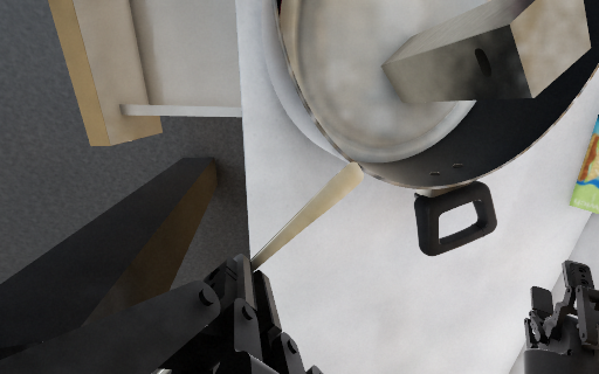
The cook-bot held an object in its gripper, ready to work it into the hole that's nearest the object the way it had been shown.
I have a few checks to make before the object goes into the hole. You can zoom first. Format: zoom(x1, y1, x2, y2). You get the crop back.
zoom(270, 0, 550, 280)
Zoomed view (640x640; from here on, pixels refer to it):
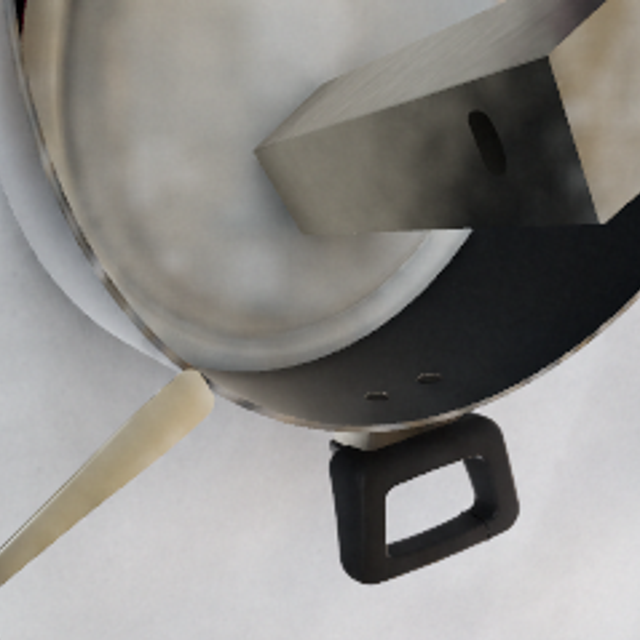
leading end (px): (205, 384)
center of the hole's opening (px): (488, 143)
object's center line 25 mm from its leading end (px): (135, 448)
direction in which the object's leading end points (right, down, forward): [0.74, -0.65, 0.13]
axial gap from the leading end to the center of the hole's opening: 87.7 mm
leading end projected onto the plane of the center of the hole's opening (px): (473, 138)
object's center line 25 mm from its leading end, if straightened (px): (134, 450)

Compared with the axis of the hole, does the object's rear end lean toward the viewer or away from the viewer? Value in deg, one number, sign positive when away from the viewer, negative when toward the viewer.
-12

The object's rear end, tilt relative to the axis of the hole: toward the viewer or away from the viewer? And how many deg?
toward, 12 degrees

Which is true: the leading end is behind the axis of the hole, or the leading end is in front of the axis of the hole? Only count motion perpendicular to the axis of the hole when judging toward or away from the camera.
behind

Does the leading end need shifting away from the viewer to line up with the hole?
no
